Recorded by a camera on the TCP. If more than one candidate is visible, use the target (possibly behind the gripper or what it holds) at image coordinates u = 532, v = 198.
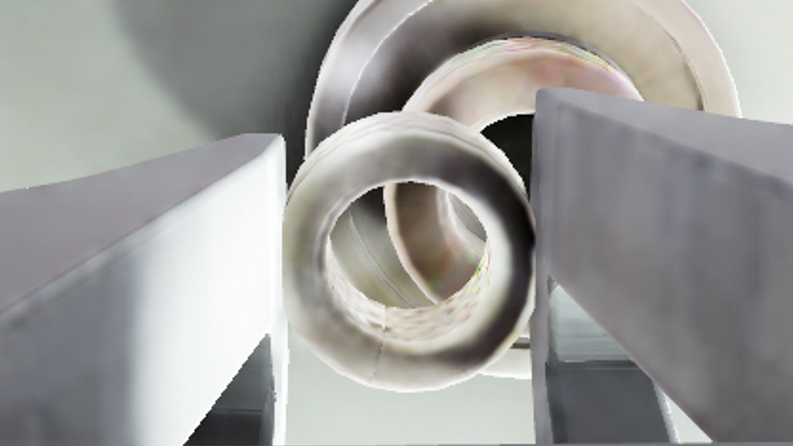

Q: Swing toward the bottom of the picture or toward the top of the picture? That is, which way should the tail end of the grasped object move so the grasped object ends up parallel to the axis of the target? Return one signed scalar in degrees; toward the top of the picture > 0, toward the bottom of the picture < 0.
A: 0
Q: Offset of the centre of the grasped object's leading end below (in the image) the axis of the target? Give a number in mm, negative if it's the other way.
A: 1.7
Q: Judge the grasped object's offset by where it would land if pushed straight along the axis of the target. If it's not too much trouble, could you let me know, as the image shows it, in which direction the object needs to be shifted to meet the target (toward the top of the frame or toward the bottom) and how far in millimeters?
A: Toward the top of the frame, 1.7 mm
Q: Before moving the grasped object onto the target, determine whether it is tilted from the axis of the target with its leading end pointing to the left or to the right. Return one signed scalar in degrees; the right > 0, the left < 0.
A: -1
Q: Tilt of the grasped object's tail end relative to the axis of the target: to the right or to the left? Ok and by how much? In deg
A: right, 1 deg
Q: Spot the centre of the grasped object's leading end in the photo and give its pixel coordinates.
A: (408, 233)
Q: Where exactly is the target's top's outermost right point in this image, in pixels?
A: (680, 196)
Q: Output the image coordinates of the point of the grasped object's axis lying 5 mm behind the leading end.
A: (408, 250)
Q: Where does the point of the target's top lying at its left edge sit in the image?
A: (383, 200)
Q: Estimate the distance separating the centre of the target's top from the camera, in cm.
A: 13.2 cm
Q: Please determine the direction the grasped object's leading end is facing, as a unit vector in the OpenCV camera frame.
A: [-0.08, -0.19, 0.98]
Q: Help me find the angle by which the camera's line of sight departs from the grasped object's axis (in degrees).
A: 13 deg
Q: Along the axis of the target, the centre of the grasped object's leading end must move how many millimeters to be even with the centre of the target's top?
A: Unclear from nearly end-on: about 0 to 14 mm. A look from the side would settle it.
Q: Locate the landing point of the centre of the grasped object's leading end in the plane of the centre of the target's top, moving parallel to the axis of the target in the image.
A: (408, 226)
